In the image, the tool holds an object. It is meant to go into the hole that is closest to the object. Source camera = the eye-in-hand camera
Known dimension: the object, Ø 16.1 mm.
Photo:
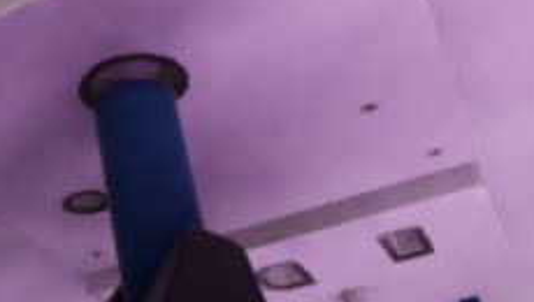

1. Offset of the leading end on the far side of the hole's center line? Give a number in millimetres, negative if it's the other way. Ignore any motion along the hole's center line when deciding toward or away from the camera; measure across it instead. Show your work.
Leading end at [133, 102], hole at [132, 87]
Gap along the axis ≈ 4.8 mm
Pushed straight in, it lands at [130, 82]
Its miss has a component of 5.3 px closer to the camera
Scale that way ≈ 2.91 px/mm
Offset = 5.3 / 2.91 = 1.8 mm
=> -1.8
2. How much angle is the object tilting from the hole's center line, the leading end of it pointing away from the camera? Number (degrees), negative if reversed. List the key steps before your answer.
If it were straight, the object would be seen about 56° from end-on
It's seen about 56° from end-on
Its rear end leans 56 - 56 = 0°
=> 0
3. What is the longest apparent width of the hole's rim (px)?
87
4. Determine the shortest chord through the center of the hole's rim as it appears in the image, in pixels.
49
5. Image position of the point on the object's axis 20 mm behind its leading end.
[151, 192]
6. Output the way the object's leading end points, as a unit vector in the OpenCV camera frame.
[-0.11, -0.83, 0.54]
